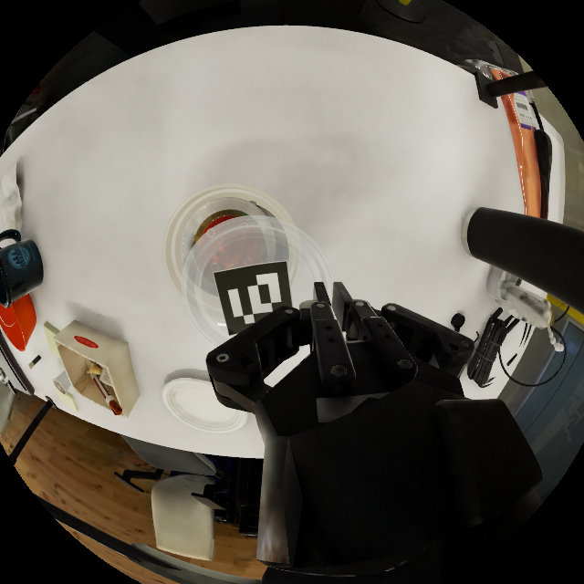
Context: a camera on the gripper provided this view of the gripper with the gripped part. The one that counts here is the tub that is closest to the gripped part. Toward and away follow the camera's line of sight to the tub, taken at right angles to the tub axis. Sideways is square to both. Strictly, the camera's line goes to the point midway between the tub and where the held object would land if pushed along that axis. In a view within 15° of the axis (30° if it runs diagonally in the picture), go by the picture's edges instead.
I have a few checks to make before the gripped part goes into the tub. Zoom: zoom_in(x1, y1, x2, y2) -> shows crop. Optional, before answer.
zoom_in(40, 50, 350, 360)
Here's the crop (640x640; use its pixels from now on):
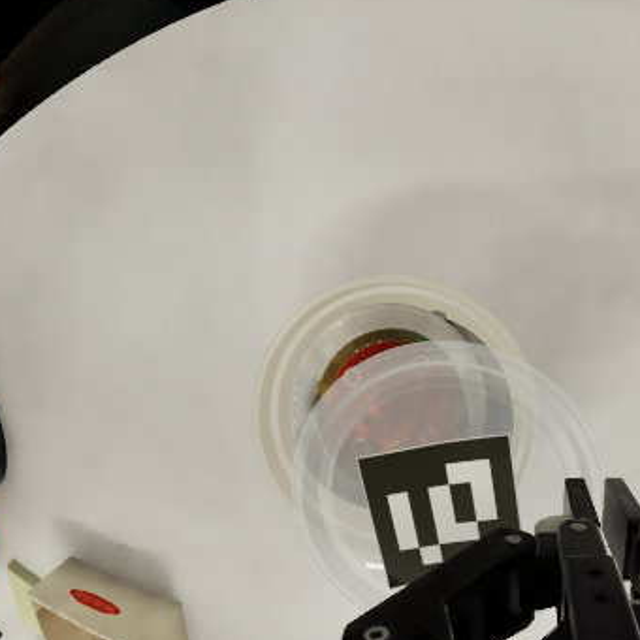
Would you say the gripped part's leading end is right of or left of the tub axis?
right
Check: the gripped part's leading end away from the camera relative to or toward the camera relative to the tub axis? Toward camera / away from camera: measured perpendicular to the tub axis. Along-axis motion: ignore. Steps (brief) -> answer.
Leading end at [446, 501], tub at [386, 430]
Gap along the axis ≈ 3.5 mm
Pushed straight in, it lands at [447, 498]
Its miss has a component of 32.7 px away from the camera
Scale that way ≈ 2.46 px/mm
Offset = 32.7 / 2.46 = 13.3 mm
Answer: away
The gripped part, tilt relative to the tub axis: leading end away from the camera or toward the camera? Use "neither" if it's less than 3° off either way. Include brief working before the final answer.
If it were straight, the gripped part would be seen about 24° from end-on
It's seen about 24° from end-on
Its tail end leans 24 - 24 = 0°
Answer: neither
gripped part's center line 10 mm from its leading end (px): [443, 512]
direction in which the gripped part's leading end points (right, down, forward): [-0.04, -0.38, 0.92]
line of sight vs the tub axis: 20°
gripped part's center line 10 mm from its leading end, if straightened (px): [443, 513]
